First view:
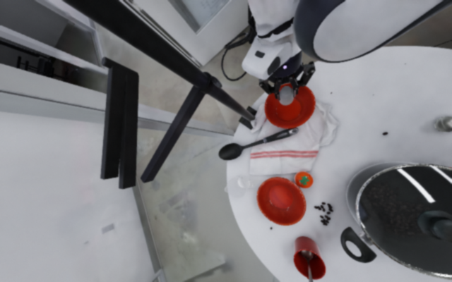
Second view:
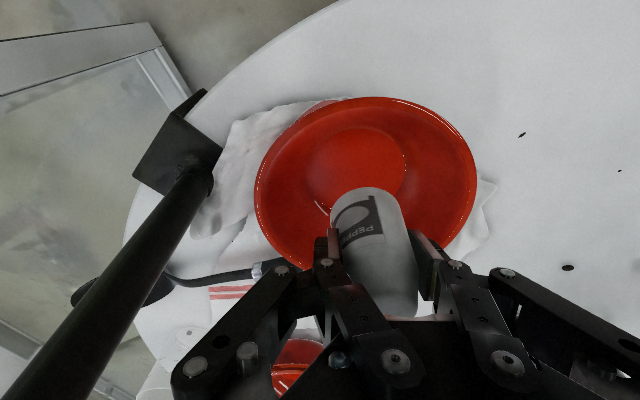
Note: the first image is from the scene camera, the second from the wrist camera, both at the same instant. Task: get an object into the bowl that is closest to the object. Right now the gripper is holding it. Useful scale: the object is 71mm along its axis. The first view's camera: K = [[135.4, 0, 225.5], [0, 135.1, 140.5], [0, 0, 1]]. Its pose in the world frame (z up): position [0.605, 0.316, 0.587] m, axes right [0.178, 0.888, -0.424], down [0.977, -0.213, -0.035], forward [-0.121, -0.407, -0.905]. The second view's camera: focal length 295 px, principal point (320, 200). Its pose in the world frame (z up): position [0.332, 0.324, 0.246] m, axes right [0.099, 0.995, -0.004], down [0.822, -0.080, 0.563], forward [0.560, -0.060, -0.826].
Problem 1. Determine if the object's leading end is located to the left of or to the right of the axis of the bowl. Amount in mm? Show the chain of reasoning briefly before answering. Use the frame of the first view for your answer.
Leading end at (286, 98), bowl at (288, 105)
Gap along the axis ≈ 30.2 mm
Pushed straight in, it lands at (286, 101)
Its miss has a component of 1.6 px to the left
Scale that way ≈ 0.31 px/mm
Offset = 1.6 / 0.31 = 5.2 mm
=> 5.2 mm left
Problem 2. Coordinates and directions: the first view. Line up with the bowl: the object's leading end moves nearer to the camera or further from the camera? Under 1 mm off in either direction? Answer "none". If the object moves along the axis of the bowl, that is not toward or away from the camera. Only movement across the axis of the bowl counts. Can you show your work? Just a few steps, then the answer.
The first view: leading end at (286, 98), bowl at (288, 105)
The second view: leading end at (364, 216), bowl at (363, 208)
Let g be the gap along the axis, d the offset away from the first view's camera, and s the offset to the right in the first view
s ≈ -4.9 mm
In the first view it looks 22.8 mm out along the axis: 0.27 g + 0.96 d + 0.02 s = 22.8
In the second view it looks 5.1 mm out along the axis: 0.6 g - 0.76 d + 0.24 s = 5.1
Solving: g = 30.0 mm, d = 15.4 mm
=> nearer
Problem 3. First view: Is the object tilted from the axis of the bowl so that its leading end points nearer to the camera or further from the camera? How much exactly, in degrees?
1 deg nearer
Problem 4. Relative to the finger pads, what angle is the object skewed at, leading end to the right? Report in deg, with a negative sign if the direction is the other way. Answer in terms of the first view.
0
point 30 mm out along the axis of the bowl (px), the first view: (288, 103)
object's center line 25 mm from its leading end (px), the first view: (286, 96)
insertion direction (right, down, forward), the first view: [0.42, 0.04, 0.91]
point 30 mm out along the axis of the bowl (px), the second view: (368, 235)
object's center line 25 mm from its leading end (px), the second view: (370, 243)
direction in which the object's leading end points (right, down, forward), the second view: [0.00, -0.55, 0.84]
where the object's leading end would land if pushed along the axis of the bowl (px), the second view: (359, 191)
